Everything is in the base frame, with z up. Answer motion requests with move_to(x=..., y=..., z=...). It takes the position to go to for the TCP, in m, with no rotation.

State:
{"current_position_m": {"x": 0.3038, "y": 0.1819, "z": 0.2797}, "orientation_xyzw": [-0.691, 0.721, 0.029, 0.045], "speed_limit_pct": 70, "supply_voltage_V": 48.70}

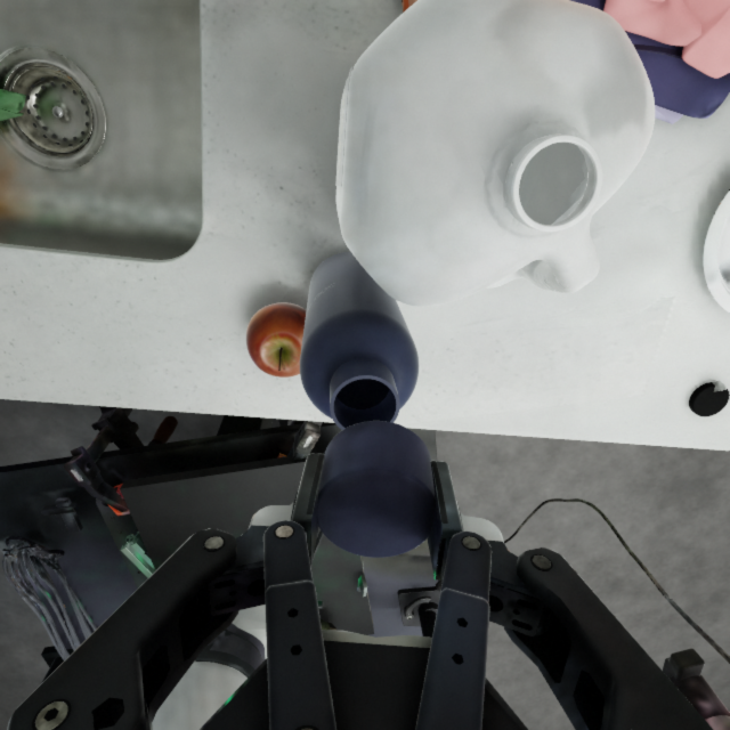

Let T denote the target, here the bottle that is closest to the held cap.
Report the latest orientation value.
[-0.691, 0.721, 0.029, 0.045]

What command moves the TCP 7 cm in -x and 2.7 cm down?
move_to(x=0.2338, y=0.1819, z=0.2527)

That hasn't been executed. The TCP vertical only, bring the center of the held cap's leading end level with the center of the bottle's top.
move_to(x=0.3038, y=0.1819, z=0.2188)
